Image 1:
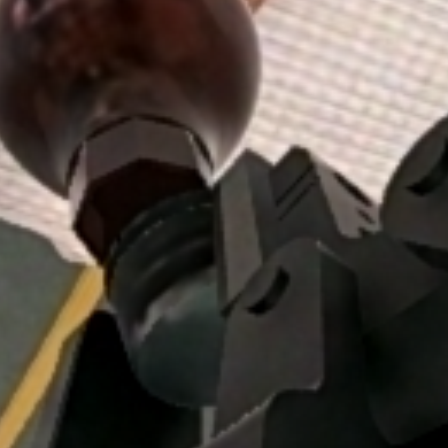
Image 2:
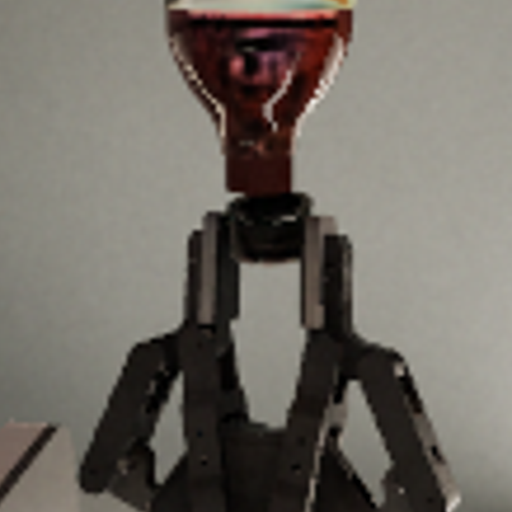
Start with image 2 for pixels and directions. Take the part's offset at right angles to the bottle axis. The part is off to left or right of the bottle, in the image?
Right
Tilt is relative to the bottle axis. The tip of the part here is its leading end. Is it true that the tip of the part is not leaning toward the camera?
No
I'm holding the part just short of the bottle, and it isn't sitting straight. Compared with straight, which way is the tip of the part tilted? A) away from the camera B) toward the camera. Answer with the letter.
B
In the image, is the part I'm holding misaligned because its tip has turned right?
No
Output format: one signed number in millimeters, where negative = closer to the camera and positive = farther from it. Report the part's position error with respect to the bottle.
7.2
